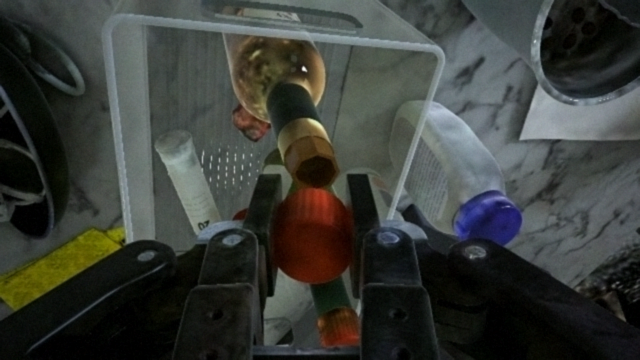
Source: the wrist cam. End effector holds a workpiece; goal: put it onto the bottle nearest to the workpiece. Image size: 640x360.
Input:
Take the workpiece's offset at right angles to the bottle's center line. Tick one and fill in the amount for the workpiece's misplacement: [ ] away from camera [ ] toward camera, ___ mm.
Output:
Toward camera, 4 mm
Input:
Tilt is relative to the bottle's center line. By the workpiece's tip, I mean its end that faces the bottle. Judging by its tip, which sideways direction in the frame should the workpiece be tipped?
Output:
Left
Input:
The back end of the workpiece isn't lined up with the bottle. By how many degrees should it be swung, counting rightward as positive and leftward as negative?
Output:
+9°
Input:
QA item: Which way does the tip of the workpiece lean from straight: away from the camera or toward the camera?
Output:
The tip leans 13° away from the camera.
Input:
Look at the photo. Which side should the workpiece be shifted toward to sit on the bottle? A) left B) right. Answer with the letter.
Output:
B
